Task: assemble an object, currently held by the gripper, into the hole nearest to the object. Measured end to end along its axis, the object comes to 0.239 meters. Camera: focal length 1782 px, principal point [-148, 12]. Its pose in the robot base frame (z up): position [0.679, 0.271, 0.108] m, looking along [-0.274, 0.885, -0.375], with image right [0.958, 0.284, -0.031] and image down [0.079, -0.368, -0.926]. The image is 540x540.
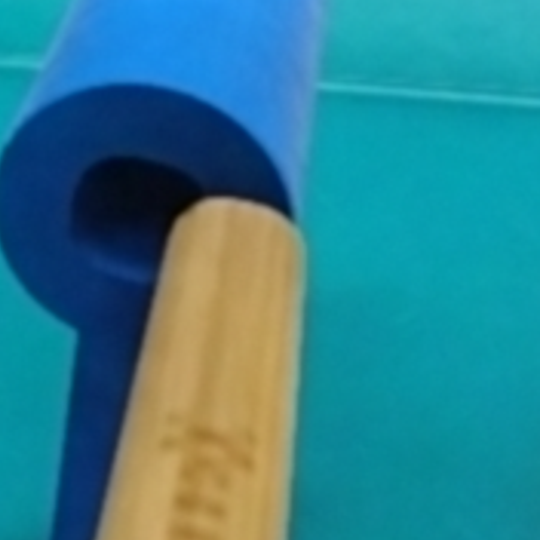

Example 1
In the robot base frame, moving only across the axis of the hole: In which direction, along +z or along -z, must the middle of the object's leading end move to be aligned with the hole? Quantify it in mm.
3.1 mm -z
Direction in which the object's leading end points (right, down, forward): [0.27, -0.34, 0.90]

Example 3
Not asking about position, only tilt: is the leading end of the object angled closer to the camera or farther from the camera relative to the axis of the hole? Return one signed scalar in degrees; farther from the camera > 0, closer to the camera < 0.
+2

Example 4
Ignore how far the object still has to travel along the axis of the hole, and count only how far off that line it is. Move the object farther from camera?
Yes

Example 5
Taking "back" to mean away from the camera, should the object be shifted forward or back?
back

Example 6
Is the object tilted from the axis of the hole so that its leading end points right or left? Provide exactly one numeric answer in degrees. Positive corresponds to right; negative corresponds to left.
-1

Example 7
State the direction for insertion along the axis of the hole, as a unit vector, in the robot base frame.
[0.00, 1.00, 0.00]
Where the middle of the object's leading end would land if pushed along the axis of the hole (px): [248, 183]
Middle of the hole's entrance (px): [138, 220]

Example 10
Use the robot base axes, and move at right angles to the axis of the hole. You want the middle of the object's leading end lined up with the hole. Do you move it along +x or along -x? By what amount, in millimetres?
6.2 mm -x
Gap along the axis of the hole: 8.0 mm

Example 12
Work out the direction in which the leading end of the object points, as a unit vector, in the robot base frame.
[-0.02, 1.00, -0.03]
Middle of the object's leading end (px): [235, 252]
